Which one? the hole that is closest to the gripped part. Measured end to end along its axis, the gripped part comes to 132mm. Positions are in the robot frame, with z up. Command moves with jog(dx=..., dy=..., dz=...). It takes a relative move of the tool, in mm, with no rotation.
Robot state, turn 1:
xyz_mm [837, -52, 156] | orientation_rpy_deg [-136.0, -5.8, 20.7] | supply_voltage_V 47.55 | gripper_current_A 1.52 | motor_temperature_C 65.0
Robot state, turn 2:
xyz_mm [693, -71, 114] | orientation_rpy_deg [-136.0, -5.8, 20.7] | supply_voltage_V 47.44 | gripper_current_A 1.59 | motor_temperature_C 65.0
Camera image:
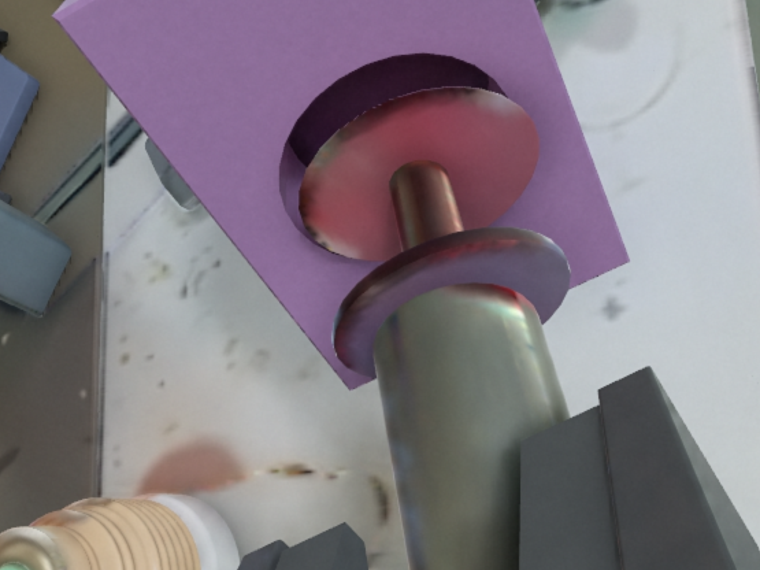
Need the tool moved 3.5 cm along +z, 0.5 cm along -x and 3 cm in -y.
jog(dx=-5, dy=-30, dz=35)

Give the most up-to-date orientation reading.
[-136.0, -5.8, 20.7]
